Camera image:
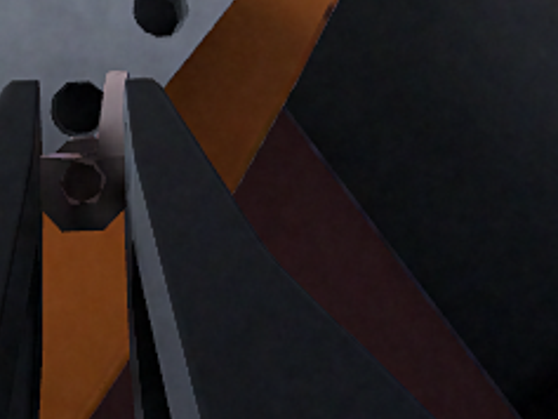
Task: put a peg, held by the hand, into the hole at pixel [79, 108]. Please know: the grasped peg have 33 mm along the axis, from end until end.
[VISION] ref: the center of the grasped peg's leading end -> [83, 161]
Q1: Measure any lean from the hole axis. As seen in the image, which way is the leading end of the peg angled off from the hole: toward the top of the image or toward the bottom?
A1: bottom
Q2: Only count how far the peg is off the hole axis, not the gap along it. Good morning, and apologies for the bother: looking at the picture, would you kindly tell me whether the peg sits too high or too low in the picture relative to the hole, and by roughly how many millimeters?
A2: Too low, by 6 mm
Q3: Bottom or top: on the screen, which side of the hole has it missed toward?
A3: bottom
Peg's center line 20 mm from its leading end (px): [83, 166]
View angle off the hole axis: 1 deg
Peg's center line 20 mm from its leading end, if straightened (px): [81, 171]
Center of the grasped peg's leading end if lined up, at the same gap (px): [78, 109]
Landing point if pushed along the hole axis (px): [83, 158]
